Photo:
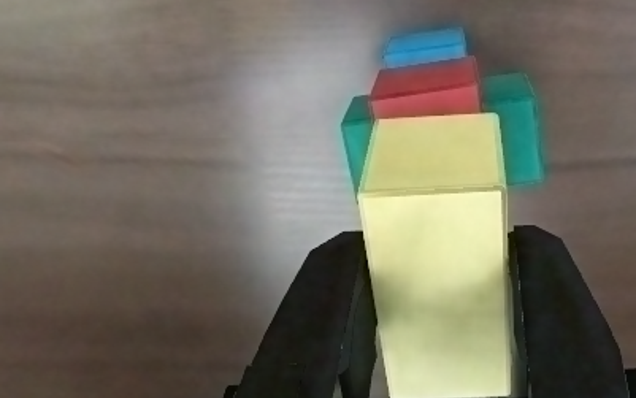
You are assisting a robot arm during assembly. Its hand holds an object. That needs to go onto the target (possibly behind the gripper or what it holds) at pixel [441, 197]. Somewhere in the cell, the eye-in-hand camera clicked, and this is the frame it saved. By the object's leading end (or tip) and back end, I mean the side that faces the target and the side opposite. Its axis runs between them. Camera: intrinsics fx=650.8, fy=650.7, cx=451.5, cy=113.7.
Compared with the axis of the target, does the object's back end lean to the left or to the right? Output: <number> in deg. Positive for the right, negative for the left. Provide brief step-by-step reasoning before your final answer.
Leading end at (443, 221)
20 mm back along its center line: (443, 279)
If it were straight, that would be at (443, 265)
The difference has a component of 0.1 px to the left
At about 4.54 px/mm, that's 0.1 / 4.54 = 0.0 mm
Its back end leans asin(0.0 / 20) = 0° that way
Answer: 0
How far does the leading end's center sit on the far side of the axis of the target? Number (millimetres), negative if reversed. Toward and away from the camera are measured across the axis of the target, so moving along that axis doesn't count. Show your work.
Leading end at (443, 221), target at (441, 197)
Gap along the axis ≈ 13.5 mm
Pushed straight on, it lands at (444, 197)
Its miss has a component of 0.1 px further from the camera
Scale that way ≈ 3.39 px/mm
Offset = 0.1 / 3.39 = 0.0 mm
Answer: 0.0
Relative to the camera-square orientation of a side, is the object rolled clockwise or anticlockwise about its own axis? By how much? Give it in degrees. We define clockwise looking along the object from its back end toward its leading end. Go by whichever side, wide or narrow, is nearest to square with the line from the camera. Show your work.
Across its leading end, its midline runs from (387, 224) to (500, 219)
Square to the camera, that would run from (386, 221) to (500, 222)
So it's rolled about 4° anticlockwise
Answer: Anticlockwise, 4°
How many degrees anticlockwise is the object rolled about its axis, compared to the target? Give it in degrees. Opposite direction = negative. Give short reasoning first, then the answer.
Across its leading end, its midline runs from (387, 224) to (500, 219)
Matched to the target, that would run from (388, 228) to (500, 214)
So it's rolled about 5° clockwise
Answer: -5
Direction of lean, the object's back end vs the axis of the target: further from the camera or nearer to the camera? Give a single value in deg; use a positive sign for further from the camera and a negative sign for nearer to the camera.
+11
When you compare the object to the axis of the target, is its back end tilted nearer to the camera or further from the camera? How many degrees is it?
Further, 11°
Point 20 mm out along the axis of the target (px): (440, 234)
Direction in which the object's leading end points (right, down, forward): [-0.01, -0.50, 0.87]
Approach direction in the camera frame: [-0.01, -0.32, 0.95]
